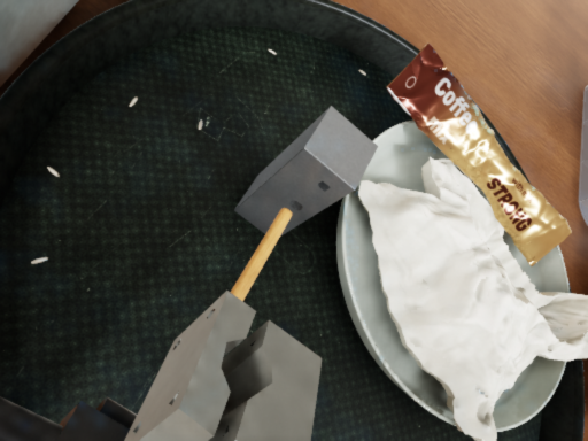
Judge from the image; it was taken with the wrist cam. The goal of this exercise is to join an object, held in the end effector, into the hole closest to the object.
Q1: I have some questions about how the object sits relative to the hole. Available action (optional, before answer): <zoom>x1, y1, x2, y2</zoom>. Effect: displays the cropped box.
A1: <zoom>230, 140, 350, 260</zoom>
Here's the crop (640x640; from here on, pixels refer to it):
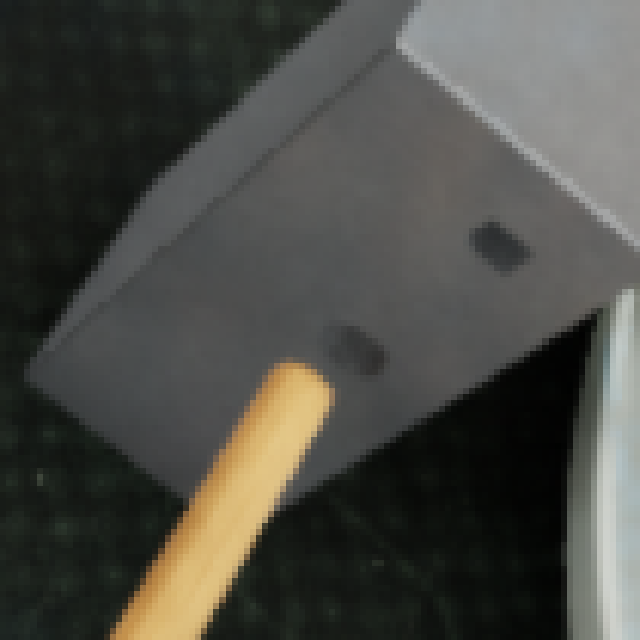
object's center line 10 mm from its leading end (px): (249, 475)
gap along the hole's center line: 9 mm
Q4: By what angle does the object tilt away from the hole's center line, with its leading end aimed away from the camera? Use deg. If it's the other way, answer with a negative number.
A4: 0
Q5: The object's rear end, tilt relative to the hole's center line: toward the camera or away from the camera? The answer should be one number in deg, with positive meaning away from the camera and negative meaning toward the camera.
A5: 0
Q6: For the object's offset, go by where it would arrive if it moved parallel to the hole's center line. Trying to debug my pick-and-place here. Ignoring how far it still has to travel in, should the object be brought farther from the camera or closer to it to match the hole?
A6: Farther
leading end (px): (306, 379)
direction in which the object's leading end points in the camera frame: [0.43, -0.74, 0.52]
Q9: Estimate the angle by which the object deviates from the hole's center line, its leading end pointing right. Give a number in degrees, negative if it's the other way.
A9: -1
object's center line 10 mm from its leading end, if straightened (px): (248, 475)
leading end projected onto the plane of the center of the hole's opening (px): (355, 296)
